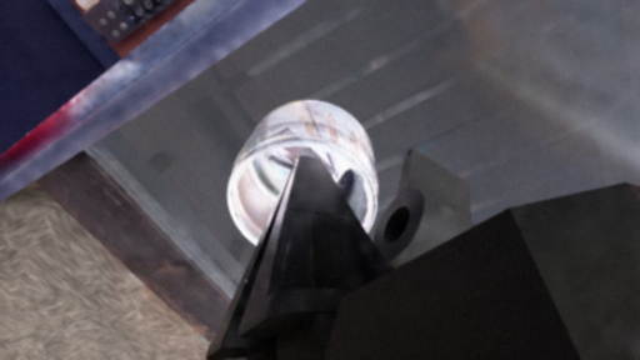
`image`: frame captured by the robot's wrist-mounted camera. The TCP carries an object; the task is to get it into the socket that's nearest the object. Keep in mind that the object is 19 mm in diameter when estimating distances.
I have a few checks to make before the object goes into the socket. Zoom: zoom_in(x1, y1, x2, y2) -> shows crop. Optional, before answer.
zoom_in(230, 90, 460, 320)
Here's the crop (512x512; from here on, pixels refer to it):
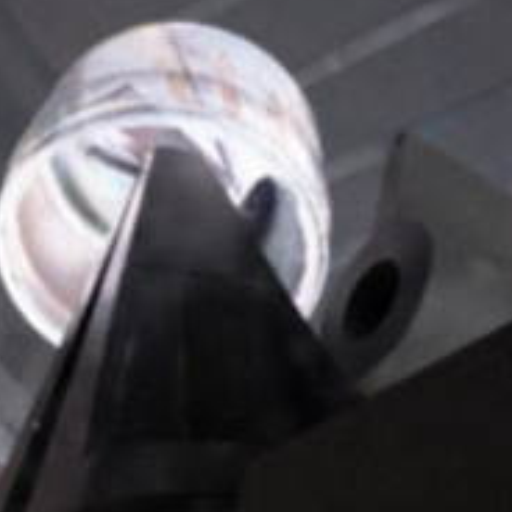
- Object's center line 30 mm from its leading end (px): (135, 169)
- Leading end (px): (272, 227)

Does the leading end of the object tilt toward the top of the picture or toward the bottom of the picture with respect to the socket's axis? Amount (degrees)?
Up, 6°

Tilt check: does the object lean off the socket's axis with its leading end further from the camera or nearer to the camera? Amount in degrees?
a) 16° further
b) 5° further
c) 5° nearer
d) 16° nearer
b

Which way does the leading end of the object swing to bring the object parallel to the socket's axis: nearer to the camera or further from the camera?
Nearer
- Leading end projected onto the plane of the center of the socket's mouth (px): (395, 295)
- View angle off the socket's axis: 63°

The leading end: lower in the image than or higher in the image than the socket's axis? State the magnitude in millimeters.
Higher, 3.3 mm

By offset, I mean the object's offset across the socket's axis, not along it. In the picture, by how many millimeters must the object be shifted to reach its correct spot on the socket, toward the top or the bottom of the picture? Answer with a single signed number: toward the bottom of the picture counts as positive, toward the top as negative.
+3.3 mm
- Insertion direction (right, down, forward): [0.86, 0.47, 0.21]
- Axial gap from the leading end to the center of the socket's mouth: 30.2 mm

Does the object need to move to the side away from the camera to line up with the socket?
Yes

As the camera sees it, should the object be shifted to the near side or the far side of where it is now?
the far side
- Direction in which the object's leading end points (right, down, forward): [0.88, 0.37, 0.29]
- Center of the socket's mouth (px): (370, 299)
